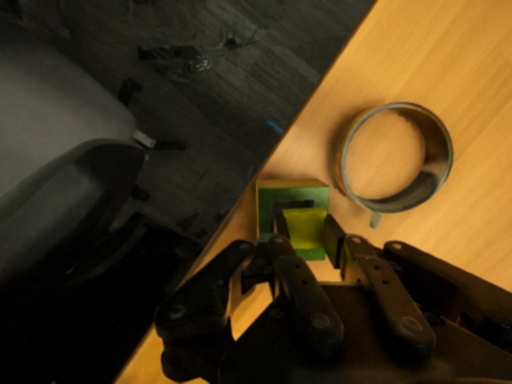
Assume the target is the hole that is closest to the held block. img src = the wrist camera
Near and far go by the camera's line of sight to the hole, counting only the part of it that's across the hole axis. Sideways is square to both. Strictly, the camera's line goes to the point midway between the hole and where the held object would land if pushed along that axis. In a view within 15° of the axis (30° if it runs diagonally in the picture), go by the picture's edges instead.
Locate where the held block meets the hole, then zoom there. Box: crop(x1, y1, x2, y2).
crop(250, 180, 370, 300)
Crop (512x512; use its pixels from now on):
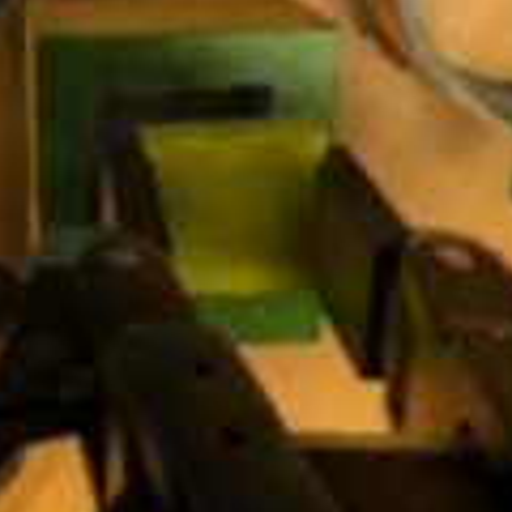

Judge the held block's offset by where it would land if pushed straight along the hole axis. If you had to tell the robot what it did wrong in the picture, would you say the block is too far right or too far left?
I'd say it's too far right.

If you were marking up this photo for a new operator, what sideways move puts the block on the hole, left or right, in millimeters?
Left, 3.6 mm

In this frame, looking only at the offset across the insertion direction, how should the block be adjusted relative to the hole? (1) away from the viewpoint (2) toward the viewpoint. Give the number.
2

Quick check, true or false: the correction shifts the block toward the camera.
True

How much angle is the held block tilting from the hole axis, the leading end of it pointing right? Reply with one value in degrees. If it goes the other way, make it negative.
0.2

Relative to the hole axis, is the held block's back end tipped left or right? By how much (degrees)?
0.2 degrees left

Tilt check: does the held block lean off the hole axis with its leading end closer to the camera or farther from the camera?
farther

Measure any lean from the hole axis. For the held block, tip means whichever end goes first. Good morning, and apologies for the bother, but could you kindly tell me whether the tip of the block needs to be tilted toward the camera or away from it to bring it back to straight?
Toward
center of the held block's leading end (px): [214, 190]
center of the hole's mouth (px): [177, 166]
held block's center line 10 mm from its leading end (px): [224, 208]
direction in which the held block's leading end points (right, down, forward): [0.02, -0.16, 0.99]
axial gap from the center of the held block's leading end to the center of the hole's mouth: 4.4 mm
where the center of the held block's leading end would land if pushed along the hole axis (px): [208, 180]
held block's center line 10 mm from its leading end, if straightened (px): [227, 212]
